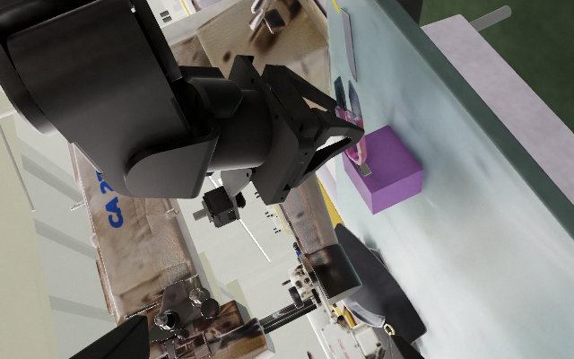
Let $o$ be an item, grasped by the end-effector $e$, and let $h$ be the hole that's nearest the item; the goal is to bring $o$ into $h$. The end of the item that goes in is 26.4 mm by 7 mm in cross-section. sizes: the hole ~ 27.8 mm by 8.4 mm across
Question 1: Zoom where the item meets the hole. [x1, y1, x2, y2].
[310, 70, 440, 200]
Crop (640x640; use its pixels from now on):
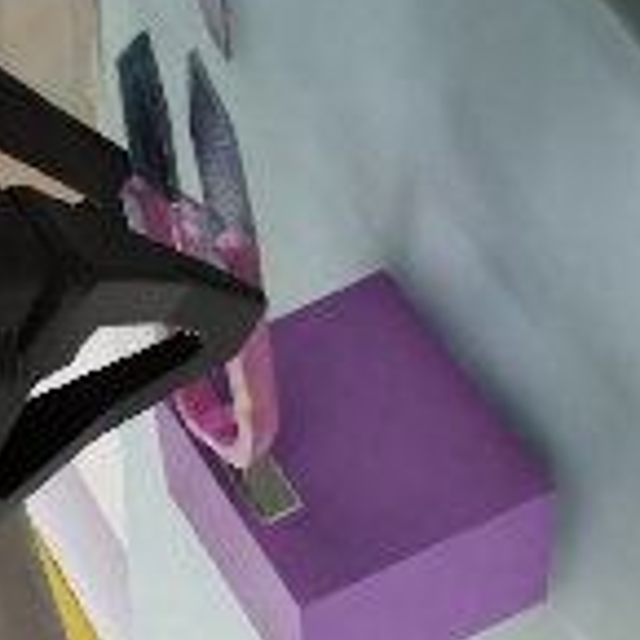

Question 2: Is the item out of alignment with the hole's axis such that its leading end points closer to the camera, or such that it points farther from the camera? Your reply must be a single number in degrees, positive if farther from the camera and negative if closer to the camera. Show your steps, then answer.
If it were straight, the item would be seen about 36° from end-on
It's seen about 37° from end-on
Its back end leans 37 - 36 = 1° farther from the camera, so its leading end points closer to the camera
=> -1

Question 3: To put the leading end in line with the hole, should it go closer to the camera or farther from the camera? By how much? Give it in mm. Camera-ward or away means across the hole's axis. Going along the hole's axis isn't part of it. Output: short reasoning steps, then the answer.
Leading end at (228, 441), hole at (247, 462)
Gap along the axis ≈ 10.4 mm
Pushed straight in, it lands at (231, 471)
Its miss has a component of 6.8 px closer to the camera
Scale that way ≈ 4.02 px/mm
Offset = 6.8 / 4.02 = 1.7 mm
=> farther, 1.7 mm

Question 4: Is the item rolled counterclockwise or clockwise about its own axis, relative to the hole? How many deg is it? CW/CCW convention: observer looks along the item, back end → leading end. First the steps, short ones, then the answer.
Across its leading end, its midline runs from (215, 451) to (240, 430)
Matched to the hole, that would run from (212, 448) to (243, 433)
So it's rolled about 16° counterclockwise
=> counterclockwise, 16°

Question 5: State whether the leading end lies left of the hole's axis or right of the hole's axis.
left

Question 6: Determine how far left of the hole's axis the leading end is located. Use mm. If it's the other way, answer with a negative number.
3.3

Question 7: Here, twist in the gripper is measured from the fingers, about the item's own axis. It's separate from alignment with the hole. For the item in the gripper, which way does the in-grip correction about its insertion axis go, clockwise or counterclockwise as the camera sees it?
clockwise

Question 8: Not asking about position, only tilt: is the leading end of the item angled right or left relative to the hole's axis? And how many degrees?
right, 2°

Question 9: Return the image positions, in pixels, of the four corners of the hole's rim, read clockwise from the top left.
(197, 423), (234, 406), (299, 502), (261, 520)

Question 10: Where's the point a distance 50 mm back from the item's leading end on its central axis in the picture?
(199, 275)

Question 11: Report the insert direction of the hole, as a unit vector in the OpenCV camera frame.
[0.21, 0.55, 0.81]

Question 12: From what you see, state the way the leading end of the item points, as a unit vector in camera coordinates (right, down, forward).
[0.23, 0.56, 0.80]

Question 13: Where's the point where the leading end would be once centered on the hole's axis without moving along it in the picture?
(244, 432)
